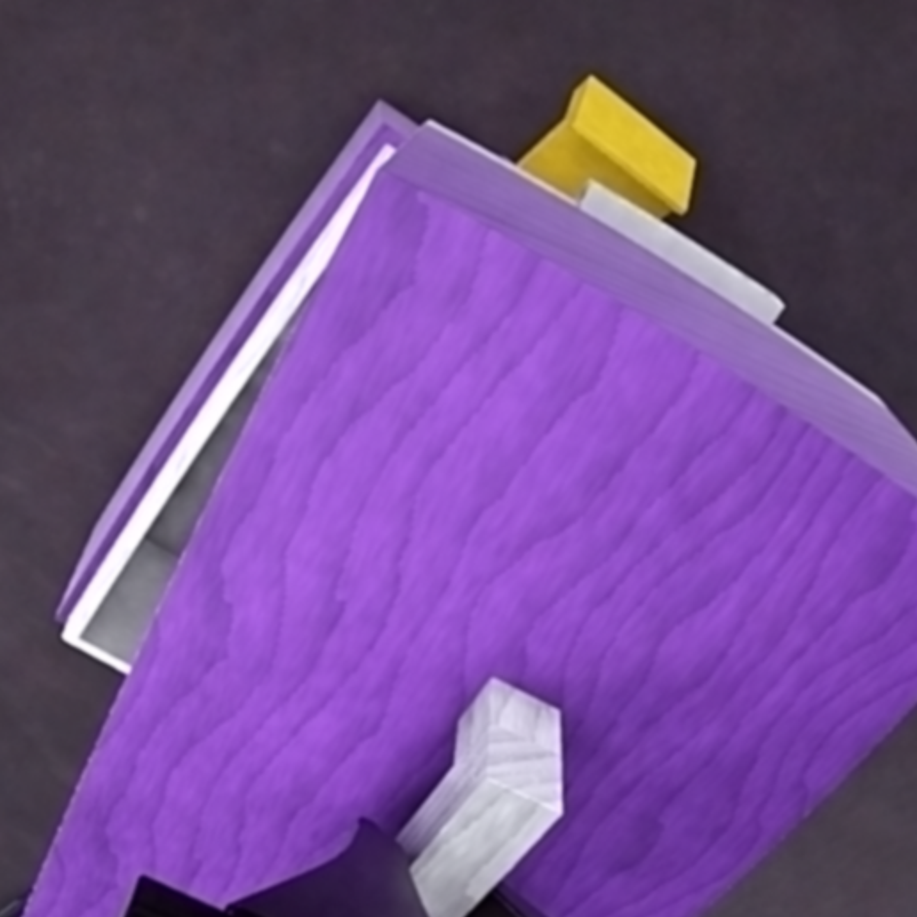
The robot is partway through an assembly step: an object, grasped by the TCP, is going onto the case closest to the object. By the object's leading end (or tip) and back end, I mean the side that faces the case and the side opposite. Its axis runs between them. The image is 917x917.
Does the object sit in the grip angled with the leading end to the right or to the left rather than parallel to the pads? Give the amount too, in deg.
0°
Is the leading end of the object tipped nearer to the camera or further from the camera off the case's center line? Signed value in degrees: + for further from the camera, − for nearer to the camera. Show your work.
If it were straight, the object would be seen about 34° from end-on
It's seen about 31° from end-on
Its back end leans 34 - 31 = 3° nearer to the camera, so its leading end points further from the camera
=> 3
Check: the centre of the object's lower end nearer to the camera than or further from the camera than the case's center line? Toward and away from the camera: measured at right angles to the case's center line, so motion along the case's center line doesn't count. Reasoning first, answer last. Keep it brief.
Leading end at (453, 590), case at (358, 521)
Gap along the axis ≈ 44.0 mm
Pushed straight on, it lands at (440, 497)
Its miss has a component of 18.8 px nearer to the camera
Scale that way ≈ 3.3 px/mm
Offset = 18.8 / 3.3 = 5.7 mm
=> Nearer
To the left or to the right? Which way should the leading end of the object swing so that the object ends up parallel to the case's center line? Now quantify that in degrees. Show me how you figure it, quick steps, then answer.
Leading end at (453, 590)
50 mm back along its center line: (435, 729)
If it were straight, that would be at (472, 739)
The difference has a component of 36.6 px to the left
At about 5.4 px/mm, that's 36.6 / 5.4 = 6.8 mm
Its back end leans asin(6.8 / 50) = 8° that way, so its leading end points to the right
=> Left, 8°
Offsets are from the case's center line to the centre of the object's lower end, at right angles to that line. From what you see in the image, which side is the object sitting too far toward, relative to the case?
The right
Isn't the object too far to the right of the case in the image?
Yes
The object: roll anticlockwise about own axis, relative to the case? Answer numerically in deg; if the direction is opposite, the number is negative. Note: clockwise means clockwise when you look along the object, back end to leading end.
8
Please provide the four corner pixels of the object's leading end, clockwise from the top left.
(441, 95), (891, 377), (453, 906), (112, 747)
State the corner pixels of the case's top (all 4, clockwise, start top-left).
(387, 152), (702, 386), (338, 783), (61, 640)
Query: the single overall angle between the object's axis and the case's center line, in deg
8°
